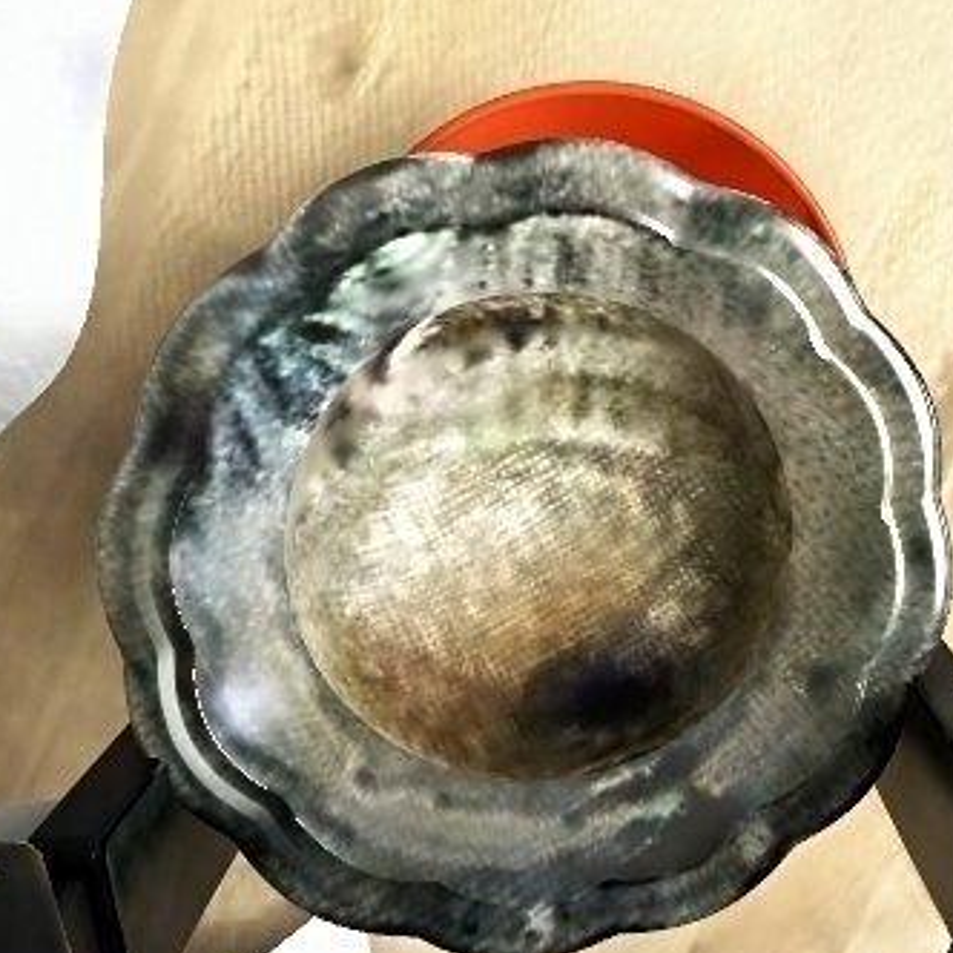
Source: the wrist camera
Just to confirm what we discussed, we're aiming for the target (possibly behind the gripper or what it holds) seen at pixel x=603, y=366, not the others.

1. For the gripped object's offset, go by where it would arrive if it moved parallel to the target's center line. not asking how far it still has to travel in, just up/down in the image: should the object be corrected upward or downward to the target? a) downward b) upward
b

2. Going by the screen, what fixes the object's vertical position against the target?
Bring it higher

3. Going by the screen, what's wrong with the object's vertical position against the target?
It's low

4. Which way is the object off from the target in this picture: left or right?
left
